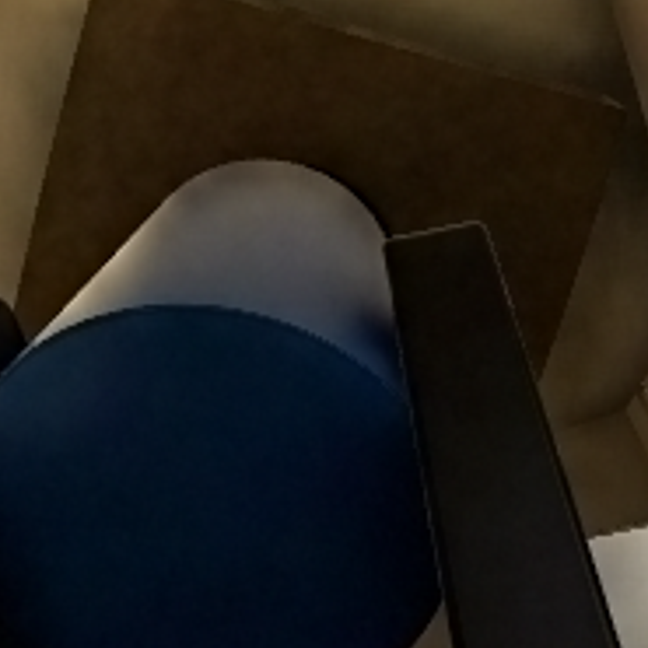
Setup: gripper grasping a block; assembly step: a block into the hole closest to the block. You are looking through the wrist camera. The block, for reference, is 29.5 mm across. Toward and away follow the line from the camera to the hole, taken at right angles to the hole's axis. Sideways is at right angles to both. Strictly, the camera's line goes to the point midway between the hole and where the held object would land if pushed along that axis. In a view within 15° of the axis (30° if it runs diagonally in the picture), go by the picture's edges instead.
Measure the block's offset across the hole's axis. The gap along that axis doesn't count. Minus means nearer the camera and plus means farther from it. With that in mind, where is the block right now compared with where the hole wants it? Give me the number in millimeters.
-6 mm

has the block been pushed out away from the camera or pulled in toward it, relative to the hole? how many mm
pulled in toward the camera, 6 mm

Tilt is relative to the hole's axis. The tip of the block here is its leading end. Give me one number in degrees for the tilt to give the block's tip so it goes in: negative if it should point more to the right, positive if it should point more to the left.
-3°

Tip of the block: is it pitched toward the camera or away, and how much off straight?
Away, 4°

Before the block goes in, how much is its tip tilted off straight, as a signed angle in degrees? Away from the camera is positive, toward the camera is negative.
+4°

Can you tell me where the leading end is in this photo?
(264, 286)

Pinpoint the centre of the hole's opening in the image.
(282, 273)

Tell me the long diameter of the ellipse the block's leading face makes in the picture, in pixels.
261 px

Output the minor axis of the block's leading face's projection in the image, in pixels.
244 px

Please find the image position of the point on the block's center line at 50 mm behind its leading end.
(216, 473)

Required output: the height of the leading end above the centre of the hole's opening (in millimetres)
25 mm

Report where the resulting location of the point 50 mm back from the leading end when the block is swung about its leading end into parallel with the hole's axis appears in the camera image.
(166, 502)

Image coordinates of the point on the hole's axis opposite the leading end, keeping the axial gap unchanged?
(256, 336)

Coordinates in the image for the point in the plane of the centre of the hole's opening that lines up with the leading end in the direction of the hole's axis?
(288, 230)
